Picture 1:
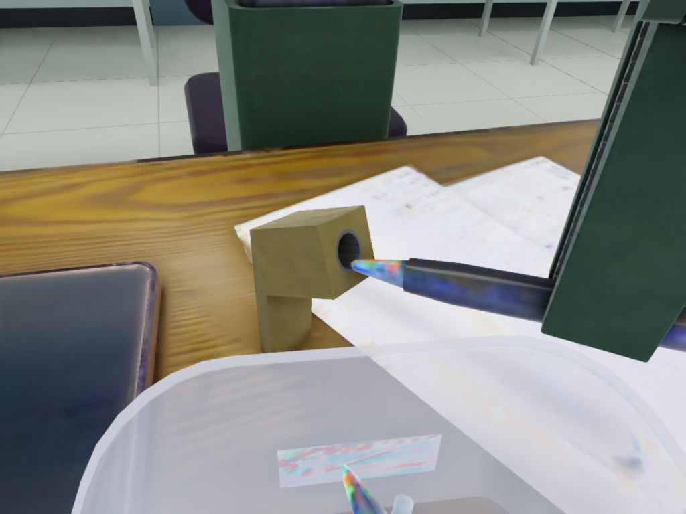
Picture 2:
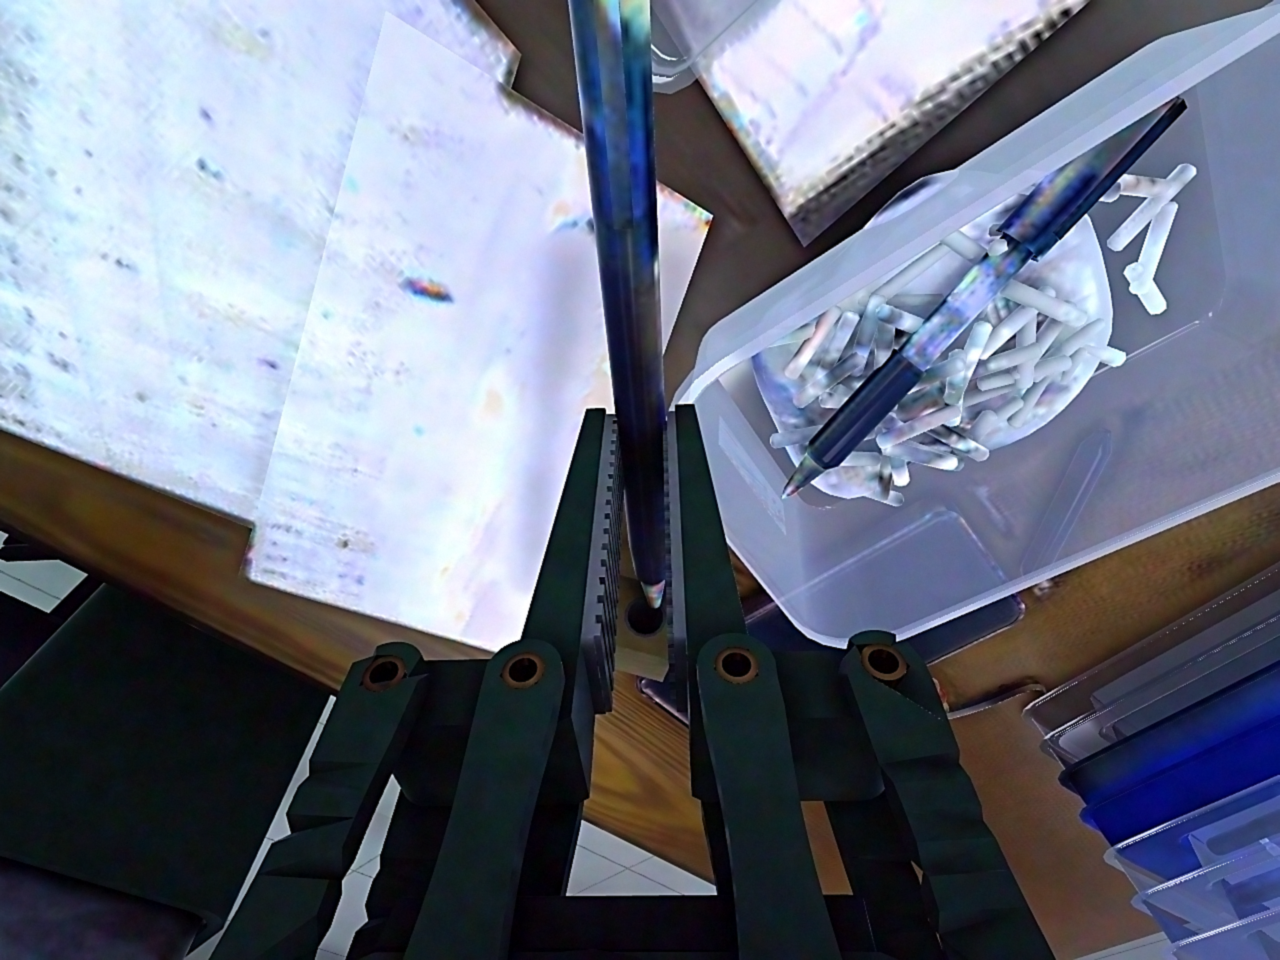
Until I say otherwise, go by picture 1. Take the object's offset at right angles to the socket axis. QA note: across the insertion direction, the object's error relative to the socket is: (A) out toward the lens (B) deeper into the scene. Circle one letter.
A
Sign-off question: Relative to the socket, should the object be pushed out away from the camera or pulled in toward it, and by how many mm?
Out away from the camera, 0.9 mm
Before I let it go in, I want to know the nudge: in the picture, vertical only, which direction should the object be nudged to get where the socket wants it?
Up
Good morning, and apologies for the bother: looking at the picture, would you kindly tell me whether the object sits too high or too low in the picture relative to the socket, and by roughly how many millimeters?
Too low, by 4.1 mm
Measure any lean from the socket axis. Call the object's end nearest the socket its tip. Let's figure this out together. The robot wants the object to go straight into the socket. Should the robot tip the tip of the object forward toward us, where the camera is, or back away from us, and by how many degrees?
Back away from us, 15.2 degrees.
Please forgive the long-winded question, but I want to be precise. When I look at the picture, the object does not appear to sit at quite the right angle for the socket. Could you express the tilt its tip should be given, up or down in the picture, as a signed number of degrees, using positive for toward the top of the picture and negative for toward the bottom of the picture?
-9.8°
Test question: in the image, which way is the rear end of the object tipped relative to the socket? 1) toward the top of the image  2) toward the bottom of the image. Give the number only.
2
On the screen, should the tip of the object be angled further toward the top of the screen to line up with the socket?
No
